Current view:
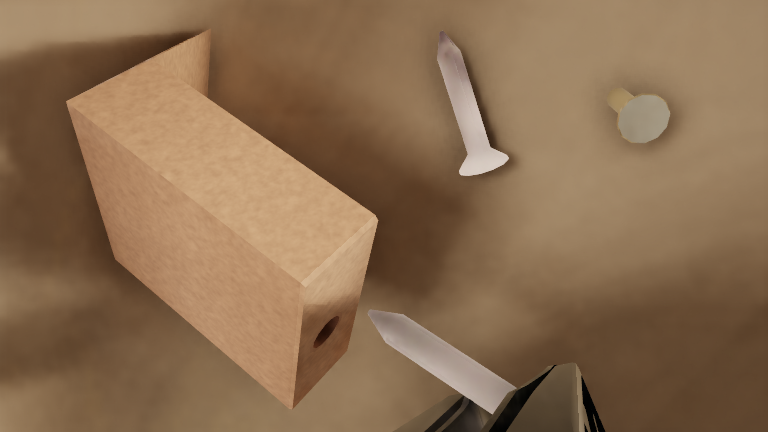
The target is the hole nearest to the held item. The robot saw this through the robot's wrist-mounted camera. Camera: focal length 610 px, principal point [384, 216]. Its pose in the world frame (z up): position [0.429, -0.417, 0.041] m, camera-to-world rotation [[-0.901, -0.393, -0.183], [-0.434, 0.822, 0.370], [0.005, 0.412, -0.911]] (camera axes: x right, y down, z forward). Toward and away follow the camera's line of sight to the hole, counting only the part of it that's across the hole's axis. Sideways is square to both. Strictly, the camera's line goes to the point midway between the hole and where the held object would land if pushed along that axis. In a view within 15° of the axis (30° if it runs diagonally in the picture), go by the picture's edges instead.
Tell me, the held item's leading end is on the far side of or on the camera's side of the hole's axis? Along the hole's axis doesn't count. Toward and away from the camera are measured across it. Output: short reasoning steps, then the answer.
Leading end at [369, 311], hole at [326, 332]
Gap along the axis ≈ 2.3 mm
Pushed straight in, it lands at [355, 301]
Its miss has a component of 4.7 px away from the camera
Scale that way ≈ 1.94 px/mm
Offset = 4.7 / 1.94 = 2.4 mm
Final answer: far side
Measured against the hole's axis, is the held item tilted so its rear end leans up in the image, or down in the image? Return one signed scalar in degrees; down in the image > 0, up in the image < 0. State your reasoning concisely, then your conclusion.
Leading end at [369, 311]
10 mm back along its center line: [432, 353]
If it were straight, that would be at [430, 358]
The difference has a component of 4.8 px up in the image
At about 7.98 px/mm, that's 4.8 / 7.98 = 0.6 mm
Its rear end leans asin(0.6 / 10) = 3° that way, so its leading end points down in the image
Final answer: -3
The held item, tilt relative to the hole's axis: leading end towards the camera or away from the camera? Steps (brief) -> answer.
If it were straight, the held item would be seen about 77° from end-on
It's seen about 74° from end-on
Its rear end leans 77 - 74 = 3° towards the camera, so its leading end points away from the camera
Final answer: away
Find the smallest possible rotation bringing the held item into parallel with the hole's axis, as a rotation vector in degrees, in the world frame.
[-2, -1, -4]
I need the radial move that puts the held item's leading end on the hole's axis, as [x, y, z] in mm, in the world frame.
[2.5, 3.2, 4.3]
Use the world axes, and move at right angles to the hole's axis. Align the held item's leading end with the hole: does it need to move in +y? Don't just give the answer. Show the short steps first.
Move down in the image ≈ 5.4 mm, along [0.27, 0.84, 0.47]
Move away from the camera ≈ -2.5 mm, along [-0.41, 0.54, -0.73]
y: 5.4 × 0.84 + -2.5 × 0.54 = 3.2 mm
Final answer: yes
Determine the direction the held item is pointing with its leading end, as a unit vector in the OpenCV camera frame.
[-0.81, -0.48, 0.34]
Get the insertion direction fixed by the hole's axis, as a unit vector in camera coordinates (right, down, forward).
[-0.79, -0.55, 0.29]
